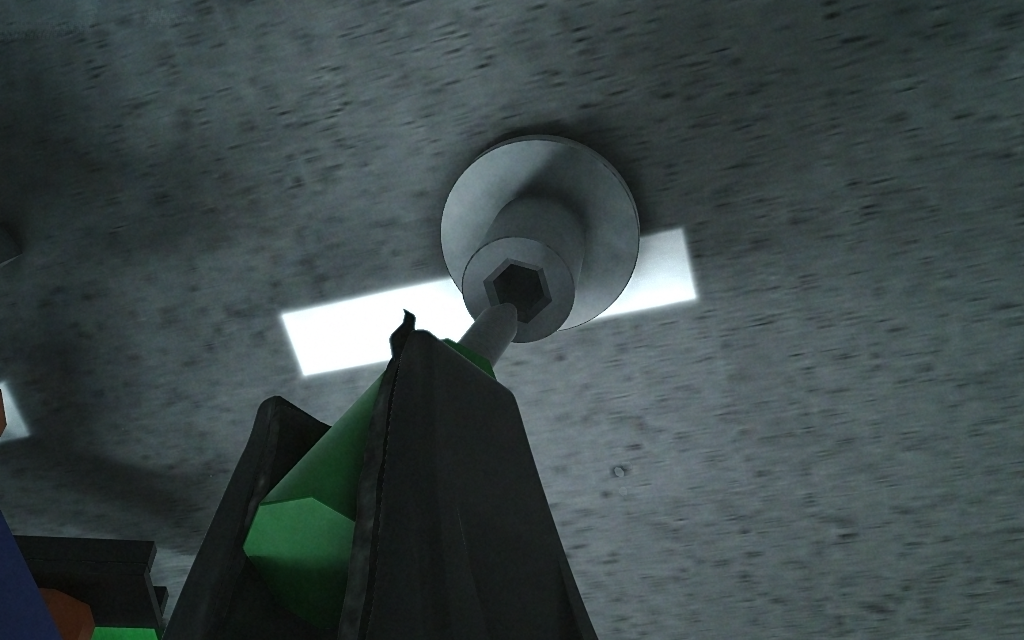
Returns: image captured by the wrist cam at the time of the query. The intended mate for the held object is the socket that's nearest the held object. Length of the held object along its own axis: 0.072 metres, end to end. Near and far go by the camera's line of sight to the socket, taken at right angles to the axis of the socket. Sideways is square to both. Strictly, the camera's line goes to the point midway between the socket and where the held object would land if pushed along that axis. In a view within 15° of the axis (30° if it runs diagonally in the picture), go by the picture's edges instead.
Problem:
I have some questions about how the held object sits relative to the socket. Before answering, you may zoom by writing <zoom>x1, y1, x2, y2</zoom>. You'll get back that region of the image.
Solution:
<zoom>400, 220, 570, 390</zoom>
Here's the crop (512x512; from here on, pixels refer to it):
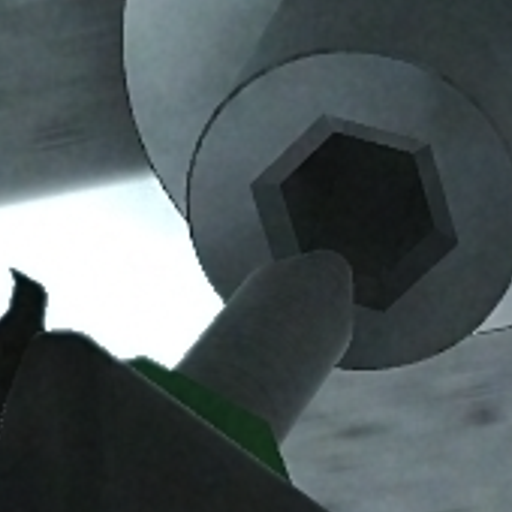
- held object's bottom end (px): [328, 272]
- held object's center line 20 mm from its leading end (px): [222, 411]
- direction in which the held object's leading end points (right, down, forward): [0.27, -0.37, 0.89]
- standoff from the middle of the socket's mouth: 12.4 mm
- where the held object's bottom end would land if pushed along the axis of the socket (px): [356, 201]
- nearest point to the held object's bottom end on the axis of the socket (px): [325, 286]

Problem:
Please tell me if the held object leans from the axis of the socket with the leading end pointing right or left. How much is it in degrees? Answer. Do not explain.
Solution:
right, 7 degrees

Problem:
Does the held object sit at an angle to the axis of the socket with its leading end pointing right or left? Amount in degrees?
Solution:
right, 7 degrees

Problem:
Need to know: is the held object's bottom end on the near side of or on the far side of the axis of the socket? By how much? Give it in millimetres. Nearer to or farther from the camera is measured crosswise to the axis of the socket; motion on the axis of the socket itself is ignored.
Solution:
near side, 0.9 mm

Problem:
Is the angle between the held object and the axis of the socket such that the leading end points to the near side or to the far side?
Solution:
near side

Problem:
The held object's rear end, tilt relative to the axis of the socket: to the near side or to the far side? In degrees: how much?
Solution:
far side, 3 degrees
